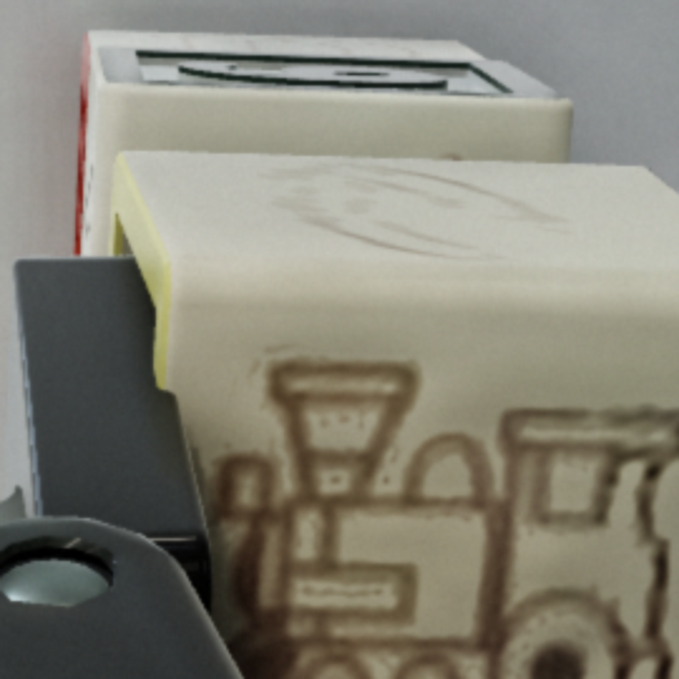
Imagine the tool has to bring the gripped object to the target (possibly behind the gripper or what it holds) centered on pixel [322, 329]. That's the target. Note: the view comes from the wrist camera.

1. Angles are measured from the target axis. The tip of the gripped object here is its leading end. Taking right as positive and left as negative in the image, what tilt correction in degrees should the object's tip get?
4°
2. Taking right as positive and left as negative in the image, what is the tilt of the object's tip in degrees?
-4°
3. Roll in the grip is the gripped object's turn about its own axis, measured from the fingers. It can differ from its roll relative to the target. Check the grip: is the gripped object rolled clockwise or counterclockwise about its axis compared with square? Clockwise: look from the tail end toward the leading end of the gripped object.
Clockwise
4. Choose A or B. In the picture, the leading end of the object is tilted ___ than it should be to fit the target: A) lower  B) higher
B
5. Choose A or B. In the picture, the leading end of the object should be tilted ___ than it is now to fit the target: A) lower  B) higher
A
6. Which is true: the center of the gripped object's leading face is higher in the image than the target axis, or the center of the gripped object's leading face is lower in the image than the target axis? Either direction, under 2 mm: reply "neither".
neither
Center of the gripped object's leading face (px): (359, 394)
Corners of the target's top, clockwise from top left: (100, 79), (579, 98), (540, 573), (76, 551)
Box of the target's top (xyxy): [76, 79, 579, 573]
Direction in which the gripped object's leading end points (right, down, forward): [0.00, -0.28, 0.96]
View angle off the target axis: 11°
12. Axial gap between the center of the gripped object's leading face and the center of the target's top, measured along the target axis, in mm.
Can't tell exactly from nearly end-on: probably 14 to 35 mm. A look from the side would settle it.
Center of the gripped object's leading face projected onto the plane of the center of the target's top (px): (326, 333)
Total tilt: 6°
